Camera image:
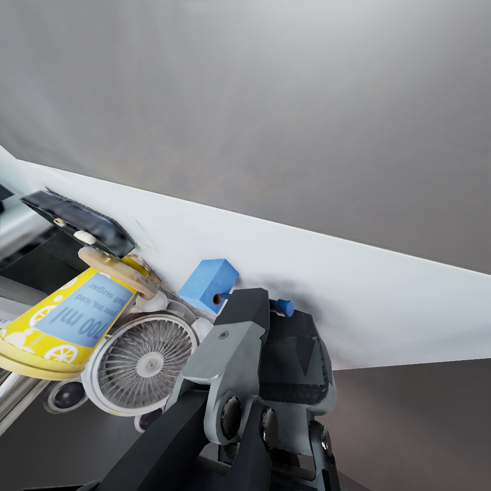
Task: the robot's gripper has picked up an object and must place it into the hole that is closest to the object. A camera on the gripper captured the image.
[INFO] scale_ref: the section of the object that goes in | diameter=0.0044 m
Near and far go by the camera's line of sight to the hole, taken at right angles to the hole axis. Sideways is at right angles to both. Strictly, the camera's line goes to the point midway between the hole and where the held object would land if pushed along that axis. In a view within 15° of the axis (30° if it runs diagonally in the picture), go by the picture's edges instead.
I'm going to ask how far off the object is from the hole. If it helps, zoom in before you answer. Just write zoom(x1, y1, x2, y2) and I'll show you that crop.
zoom(160, 250, 260, 350)
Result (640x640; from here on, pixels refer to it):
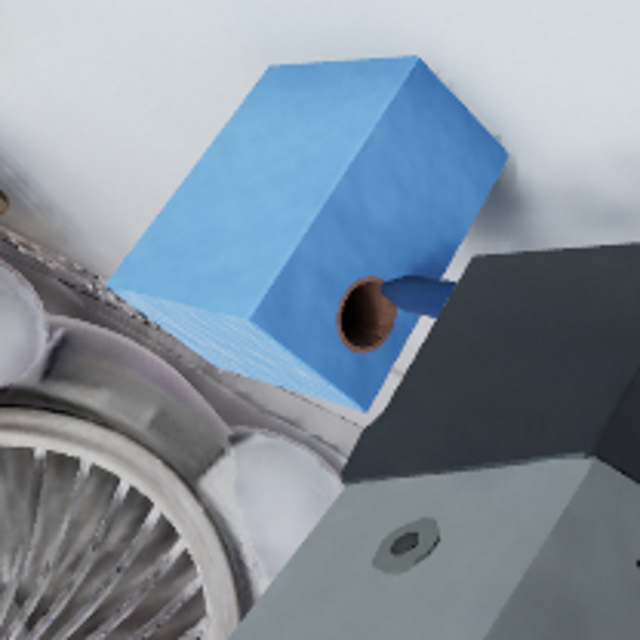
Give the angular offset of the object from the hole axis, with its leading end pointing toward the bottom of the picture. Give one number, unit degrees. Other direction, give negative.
-1
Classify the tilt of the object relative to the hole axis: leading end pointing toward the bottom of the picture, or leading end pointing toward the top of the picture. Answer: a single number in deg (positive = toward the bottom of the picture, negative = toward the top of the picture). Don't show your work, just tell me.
-1
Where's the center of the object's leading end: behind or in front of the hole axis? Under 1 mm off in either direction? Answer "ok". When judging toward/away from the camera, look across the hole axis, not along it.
Behind
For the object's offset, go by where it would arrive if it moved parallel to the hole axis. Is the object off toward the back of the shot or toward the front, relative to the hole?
Toward the back
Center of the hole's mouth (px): (367, 314)
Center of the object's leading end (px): (386, 288)
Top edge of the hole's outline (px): (374, 281)
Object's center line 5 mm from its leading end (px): (414, 294)
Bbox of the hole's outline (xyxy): [340, 281, 392, 347]
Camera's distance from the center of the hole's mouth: 12.6 cm
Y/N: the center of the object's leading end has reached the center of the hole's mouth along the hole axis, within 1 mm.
Yes
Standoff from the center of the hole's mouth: 0.4 mm
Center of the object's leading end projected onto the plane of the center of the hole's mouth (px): (384, 288)
